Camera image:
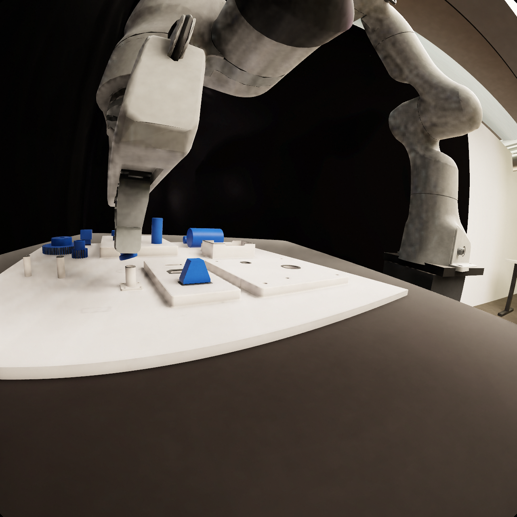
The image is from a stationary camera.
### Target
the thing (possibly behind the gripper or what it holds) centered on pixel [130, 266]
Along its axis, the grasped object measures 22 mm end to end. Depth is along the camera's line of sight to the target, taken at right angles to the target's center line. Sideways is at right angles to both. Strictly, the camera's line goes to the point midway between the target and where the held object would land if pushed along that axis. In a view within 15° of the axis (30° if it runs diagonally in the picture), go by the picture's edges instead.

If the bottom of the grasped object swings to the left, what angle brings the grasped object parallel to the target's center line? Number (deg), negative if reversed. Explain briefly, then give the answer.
Bottom at (128, 258)
10 mm back along its center line: (125, 245)
If it were straight, that would be at (128, 244)
The difference has a component of 3.1 px to the left
At about 1.28 px/mm, that's 3.1 / 1.28 = 2.4 mm
Its top leans asin(2.4 / 10) = 14° that way, so its bottom points to the right
=> 14
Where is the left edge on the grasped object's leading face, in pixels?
(119, 260)
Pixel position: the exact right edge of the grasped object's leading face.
(137, 255)
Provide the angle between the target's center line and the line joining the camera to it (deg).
78 degrees
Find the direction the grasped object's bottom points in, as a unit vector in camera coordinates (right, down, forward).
[0.19, 0.96, 0.20]
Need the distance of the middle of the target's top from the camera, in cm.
19.8 cm
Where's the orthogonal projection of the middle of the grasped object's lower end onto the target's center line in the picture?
(130, 257)
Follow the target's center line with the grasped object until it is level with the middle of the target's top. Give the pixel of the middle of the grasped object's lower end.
(128, 266)
